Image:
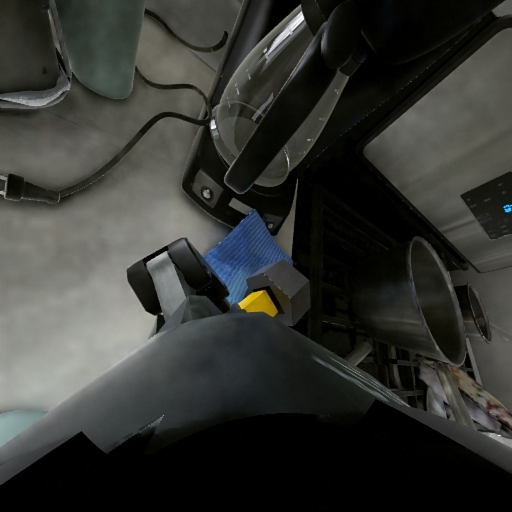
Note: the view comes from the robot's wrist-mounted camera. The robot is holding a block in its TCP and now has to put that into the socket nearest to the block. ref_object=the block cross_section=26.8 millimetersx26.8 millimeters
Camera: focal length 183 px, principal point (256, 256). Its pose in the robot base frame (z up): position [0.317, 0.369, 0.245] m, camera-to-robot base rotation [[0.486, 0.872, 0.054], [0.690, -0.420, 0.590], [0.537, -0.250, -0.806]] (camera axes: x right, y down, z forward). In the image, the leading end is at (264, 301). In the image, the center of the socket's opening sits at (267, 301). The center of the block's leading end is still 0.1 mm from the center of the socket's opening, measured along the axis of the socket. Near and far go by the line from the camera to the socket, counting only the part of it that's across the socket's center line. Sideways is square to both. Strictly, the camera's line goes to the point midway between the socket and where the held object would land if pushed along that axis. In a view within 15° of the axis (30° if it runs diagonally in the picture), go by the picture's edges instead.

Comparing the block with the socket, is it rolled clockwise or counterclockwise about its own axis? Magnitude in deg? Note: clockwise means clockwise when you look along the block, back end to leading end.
1 deg counterclockwise
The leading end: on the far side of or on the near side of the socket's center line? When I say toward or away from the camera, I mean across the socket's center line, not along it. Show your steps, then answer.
Leading end at (264, 301), socket at (267, 301)
Gap along the axis ≈ 0.1 mm
Pushed straight in, it lands at (264, 301)
Its miss has a component of 2.6 px to the far side
Scale that way ≈ 0.48 px/mm
Offset = 2.6 / 0.48 = 5.4 mm
So: Far side
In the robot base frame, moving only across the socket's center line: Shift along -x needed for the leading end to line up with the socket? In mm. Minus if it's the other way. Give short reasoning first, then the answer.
Move toward the bottom of the picture ≈ 1.6 mm, along [0.94, 0.00, 0.34]
Move to the far side ≈ -5.4 mm, along [0.34, 0.00, -0.94]
x: 1.6 × 0.94 + -5.4 × 0.34 = -0.3 mm
So: +0.3
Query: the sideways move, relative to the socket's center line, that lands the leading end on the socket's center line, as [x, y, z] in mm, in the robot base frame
[-0.4, 0.0, 5.6]
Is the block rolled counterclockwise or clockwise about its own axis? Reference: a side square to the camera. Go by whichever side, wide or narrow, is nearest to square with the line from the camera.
Clockwise
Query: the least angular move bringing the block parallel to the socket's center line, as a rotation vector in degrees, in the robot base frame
[0, 0, 0]
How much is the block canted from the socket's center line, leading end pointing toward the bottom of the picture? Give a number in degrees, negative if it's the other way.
0
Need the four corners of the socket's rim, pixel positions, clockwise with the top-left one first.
(252, 289), (269, 285), (285, 314), (266, 314)
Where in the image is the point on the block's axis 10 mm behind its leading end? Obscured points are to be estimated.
(258, 307)
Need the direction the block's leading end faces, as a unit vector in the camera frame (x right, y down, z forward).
[0.69, -0.43, 0.59]
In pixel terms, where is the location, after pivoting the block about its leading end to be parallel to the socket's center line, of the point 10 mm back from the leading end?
(258, 307)
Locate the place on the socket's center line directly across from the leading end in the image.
(267, 301)
